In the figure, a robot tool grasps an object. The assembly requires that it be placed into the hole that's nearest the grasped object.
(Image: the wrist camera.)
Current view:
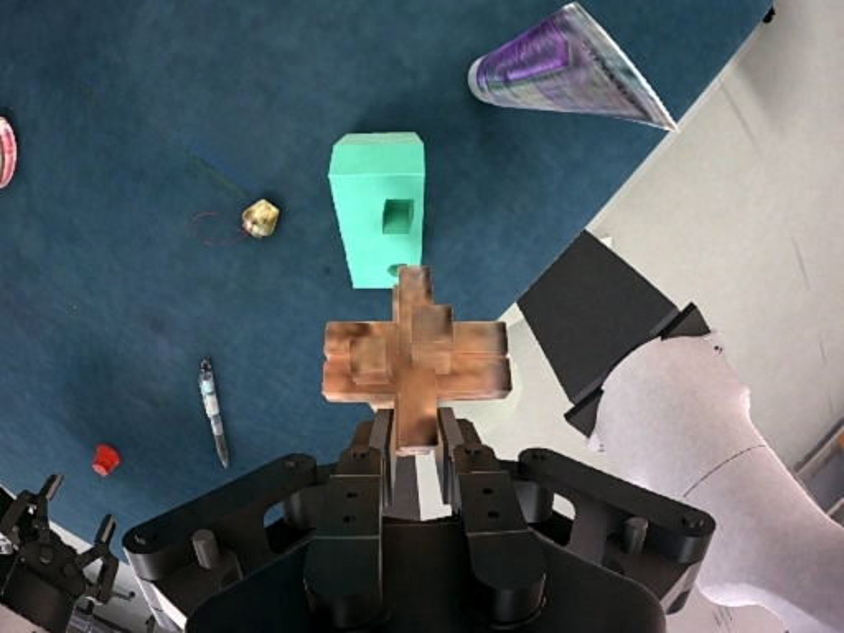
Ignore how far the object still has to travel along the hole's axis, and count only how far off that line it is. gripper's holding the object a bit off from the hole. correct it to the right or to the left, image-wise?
to the left
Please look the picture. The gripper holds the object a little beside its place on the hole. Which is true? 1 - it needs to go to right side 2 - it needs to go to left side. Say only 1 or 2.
2
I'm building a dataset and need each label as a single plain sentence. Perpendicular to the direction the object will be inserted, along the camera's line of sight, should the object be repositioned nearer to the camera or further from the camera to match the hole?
It should be repositioned further from the camera.
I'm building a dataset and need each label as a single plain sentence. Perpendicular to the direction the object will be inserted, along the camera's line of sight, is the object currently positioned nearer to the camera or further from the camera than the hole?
It is positioned nearer to the camera.
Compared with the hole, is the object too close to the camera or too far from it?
Too close
